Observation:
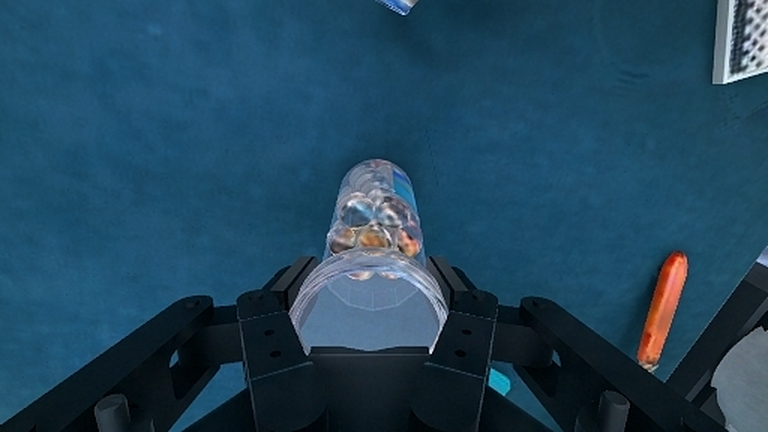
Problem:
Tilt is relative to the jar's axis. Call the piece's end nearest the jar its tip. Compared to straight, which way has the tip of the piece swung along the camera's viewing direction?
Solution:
Away from the camera

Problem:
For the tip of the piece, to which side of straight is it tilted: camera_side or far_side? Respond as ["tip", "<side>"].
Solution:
["tip", "far_side"]

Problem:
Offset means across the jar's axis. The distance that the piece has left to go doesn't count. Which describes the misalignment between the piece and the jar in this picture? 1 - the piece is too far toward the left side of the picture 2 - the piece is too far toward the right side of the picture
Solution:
1

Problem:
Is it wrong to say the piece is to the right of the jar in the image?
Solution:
Yes

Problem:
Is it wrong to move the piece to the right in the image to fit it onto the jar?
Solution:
No
